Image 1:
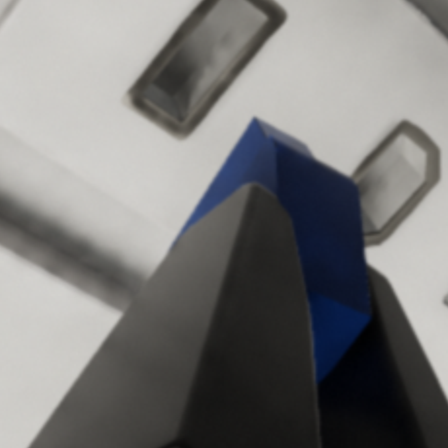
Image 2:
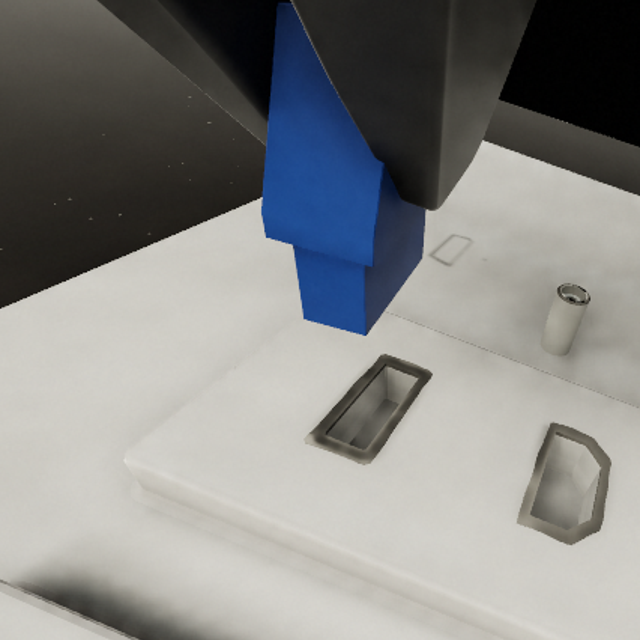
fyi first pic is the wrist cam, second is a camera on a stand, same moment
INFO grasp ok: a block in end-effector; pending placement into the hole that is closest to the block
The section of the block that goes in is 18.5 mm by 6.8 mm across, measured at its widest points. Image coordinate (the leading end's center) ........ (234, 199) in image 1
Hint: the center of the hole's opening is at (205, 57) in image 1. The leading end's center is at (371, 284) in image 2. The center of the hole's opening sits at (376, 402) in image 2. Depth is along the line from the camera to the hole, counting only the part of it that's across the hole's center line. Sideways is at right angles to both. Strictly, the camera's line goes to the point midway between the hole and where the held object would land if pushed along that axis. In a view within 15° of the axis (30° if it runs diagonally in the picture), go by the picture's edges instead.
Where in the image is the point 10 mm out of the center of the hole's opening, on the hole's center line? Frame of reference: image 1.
(217, 81)
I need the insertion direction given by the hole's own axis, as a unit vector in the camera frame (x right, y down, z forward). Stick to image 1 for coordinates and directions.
[-0.24, -0.51, 0.83]
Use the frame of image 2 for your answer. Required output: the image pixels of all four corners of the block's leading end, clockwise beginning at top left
(374, 244), (422, 257), (366, 336), (303, 319)
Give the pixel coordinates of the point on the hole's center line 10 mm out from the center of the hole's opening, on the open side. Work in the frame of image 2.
(376, 362)
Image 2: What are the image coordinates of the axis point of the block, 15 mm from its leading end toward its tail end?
(368, 157)
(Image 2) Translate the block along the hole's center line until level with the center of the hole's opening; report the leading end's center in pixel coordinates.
(372, 433)
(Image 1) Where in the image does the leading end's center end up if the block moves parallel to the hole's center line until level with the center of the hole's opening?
(193, 101)
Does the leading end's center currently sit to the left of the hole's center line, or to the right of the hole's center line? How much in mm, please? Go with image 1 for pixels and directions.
left, 4.1 mm
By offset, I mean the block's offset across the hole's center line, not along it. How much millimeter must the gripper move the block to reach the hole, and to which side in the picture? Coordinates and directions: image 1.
4.1 mm to the right
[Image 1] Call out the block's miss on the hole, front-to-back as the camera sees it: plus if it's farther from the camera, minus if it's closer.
+5.3 mm
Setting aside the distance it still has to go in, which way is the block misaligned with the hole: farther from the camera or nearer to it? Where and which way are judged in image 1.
Farther
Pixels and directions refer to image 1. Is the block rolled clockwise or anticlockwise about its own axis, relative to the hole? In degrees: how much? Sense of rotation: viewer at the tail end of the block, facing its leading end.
anticlockwise, 8°
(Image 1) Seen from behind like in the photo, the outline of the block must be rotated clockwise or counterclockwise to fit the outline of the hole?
clockwise
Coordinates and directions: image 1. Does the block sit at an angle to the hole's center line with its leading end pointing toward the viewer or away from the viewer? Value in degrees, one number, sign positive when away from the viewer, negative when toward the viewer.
1
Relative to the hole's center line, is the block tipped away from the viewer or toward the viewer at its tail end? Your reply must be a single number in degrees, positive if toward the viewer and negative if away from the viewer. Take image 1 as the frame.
1
